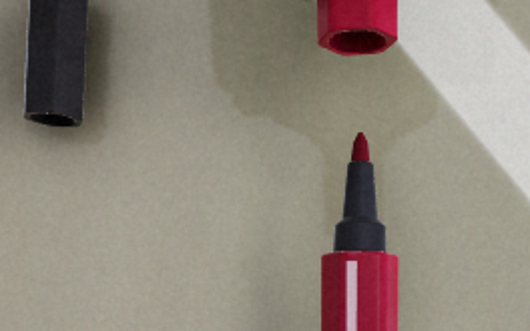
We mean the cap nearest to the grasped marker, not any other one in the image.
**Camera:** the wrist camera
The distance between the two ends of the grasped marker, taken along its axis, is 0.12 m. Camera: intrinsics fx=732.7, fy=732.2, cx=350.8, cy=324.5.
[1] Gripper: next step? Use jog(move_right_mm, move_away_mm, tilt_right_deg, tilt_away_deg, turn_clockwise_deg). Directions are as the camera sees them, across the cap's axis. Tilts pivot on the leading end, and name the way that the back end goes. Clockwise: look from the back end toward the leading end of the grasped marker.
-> jog(-0.3, 0.4, 1, 1, 0)
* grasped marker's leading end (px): (360, 131)
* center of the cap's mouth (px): (357, 42)
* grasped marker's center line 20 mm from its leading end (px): (359, 271)
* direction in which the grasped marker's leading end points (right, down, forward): [0.01, -1.00, 0.01]
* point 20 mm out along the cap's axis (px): (359, 182)

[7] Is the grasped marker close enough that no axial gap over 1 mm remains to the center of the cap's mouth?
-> no
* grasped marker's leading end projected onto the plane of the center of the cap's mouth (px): (359, 41)
